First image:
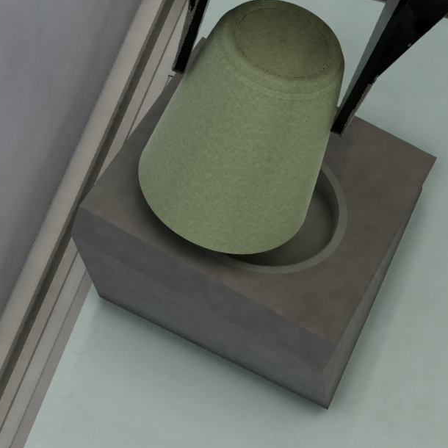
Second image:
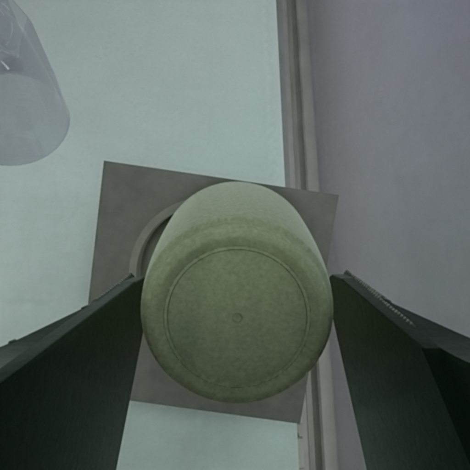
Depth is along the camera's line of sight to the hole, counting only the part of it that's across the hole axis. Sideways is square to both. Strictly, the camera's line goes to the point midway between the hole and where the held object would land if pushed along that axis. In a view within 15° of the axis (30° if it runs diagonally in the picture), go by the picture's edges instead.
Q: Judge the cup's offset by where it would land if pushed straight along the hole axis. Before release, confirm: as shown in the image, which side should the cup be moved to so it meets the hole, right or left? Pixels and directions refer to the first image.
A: Right

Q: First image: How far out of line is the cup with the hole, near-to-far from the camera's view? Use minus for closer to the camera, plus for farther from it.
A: -12.8 mm

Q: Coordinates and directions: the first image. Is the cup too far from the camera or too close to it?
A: Too close to the camera, by 12.8 mm.

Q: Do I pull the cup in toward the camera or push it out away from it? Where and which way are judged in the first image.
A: Push it out away from the camera, 12.8 mm.

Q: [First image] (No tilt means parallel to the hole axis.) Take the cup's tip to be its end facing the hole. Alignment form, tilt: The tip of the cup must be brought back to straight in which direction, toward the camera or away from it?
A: The tip must be brought back 2° away from the camera.
